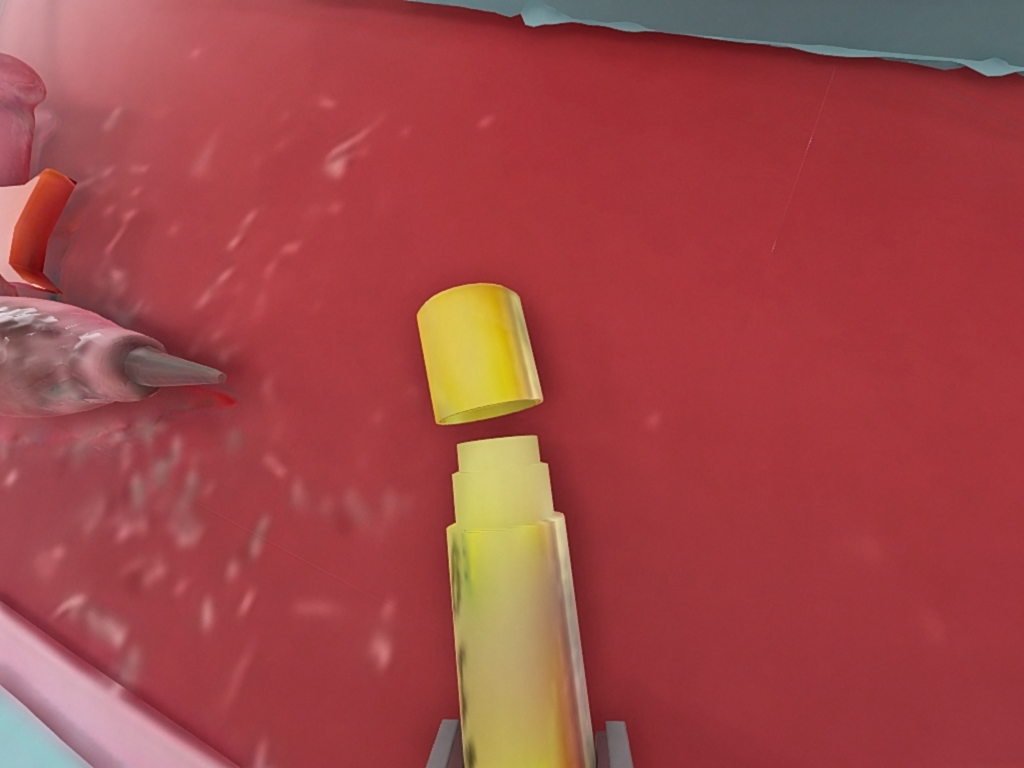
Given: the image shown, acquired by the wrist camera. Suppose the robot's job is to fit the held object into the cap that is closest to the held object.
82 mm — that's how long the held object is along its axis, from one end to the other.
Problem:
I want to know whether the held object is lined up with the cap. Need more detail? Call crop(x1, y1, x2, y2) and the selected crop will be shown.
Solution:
crop(240, 288, 720, 768)
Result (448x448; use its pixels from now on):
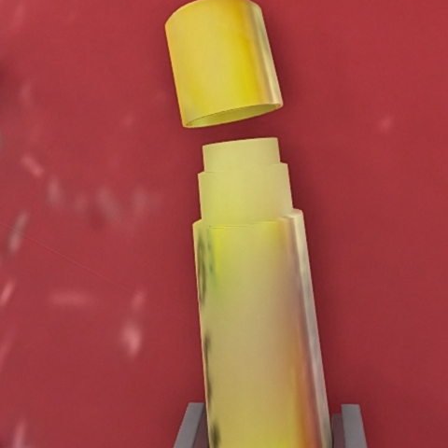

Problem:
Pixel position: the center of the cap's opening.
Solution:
(233, 115)

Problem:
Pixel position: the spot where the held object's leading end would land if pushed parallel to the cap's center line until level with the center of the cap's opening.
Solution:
(234, 114)

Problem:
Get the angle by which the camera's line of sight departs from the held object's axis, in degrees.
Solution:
87°

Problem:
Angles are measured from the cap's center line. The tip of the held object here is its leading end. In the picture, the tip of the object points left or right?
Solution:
right

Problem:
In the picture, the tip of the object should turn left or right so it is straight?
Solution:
left

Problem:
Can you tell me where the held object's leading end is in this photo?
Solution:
(240, 142)

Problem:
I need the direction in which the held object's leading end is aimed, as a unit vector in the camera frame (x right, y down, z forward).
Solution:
[-0.11, -0.98, 0.19]

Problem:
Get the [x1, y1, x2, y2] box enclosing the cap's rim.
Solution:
[189, 104, 276, 126]

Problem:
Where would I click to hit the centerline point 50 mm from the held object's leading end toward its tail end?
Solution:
(265, 388)

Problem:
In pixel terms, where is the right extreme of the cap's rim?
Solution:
(277, 106)

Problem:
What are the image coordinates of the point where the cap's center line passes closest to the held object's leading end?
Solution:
(239, 143)

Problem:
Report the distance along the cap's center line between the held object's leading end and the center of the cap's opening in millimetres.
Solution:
6.6 mm

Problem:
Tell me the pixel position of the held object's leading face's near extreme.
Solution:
(239, 140)
